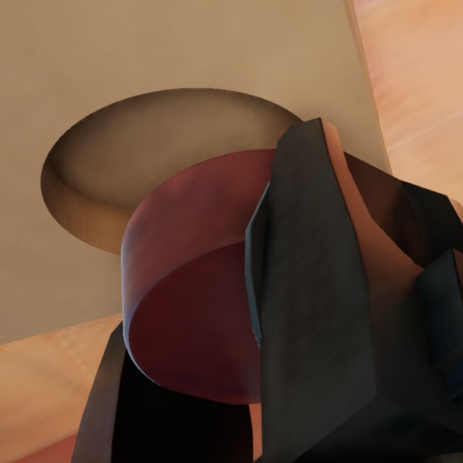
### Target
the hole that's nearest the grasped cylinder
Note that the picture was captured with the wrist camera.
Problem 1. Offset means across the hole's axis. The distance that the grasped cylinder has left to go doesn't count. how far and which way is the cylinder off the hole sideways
9.1 mm right
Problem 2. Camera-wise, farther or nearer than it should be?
Farther
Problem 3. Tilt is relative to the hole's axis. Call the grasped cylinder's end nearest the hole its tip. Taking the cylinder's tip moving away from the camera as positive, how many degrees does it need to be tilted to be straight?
-9°
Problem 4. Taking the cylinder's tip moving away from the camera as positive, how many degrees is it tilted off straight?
9°
